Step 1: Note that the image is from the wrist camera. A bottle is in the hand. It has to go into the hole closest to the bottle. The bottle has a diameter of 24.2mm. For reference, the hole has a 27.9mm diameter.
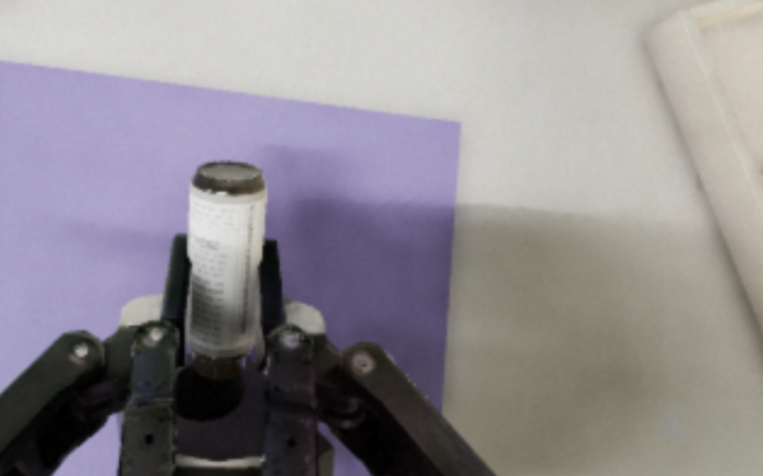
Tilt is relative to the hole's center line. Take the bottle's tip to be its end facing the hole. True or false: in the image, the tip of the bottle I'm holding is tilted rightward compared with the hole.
False
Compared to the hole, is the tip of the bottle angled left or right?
Left.
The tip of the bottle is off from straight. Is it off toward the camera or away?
toward
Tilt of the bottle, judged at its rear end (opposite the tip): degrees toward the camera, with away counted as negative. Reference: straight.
-3.0°
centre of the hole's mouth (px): (206, 389)
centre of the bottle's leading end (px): (218, 362)
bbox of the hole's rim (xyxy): [166, 361, 245, 421]
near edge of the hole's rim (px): (207, 421)
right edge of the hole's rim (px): (245, 384)
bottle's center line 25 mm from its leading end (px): (222, 298)
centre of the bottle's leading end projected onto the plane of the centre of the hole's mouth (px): (220, 389)
